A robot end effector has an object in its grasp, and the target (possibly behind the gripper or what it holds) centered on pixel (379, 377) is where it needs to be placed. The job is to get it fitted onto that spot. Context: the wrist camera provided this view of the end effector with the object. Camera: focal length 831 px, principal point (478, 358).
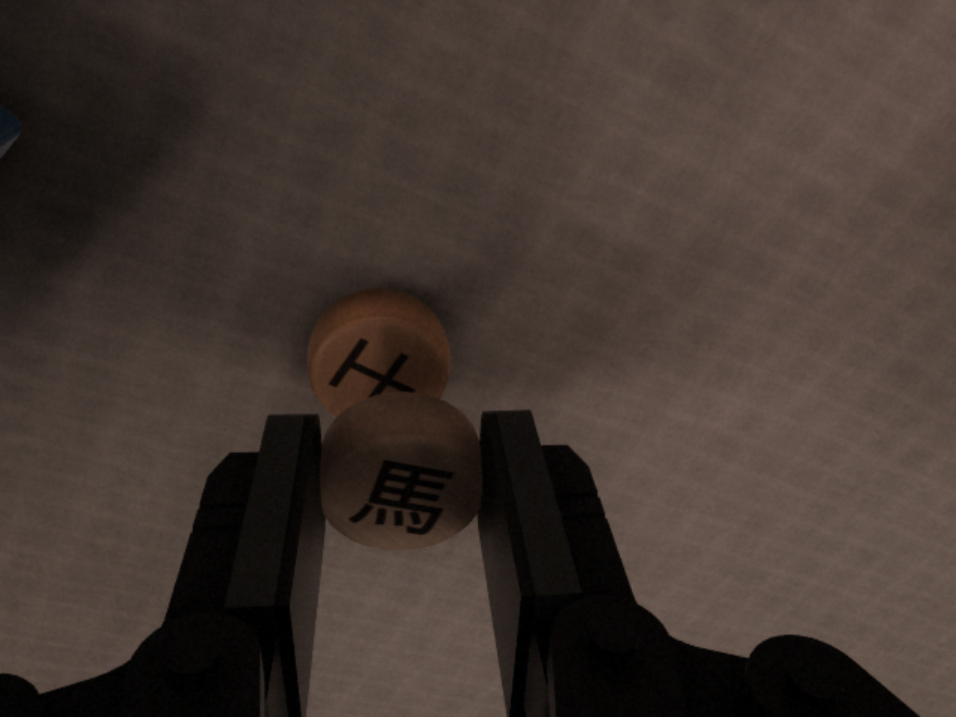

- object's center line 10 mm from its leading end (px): (402, 496)
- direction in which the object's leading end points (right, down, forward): [-0.09, -0.61, 0.79]
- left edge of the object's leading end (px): (321, 451)
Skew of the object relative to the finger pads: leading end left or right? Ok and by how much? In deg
0 deg
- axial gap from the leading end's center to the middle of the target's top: 19.3 mm
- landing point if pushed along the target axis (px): (397, 374)
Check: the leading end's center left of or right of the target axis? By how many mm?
3.1 mm right
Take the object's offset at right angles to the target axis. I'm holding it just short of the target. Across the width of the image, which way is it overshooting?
To the right.
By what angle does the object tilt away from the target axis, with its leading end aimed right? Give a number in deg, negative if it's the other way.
+1
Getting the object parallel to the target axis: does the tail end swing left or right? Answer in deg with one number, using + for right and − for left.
+1
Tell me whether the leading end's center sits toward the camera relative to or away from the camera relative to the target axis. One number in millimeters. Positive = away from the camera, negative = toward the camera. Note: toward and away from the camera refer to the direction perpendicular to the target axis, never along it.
-0.5
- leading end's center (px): (401, 449)
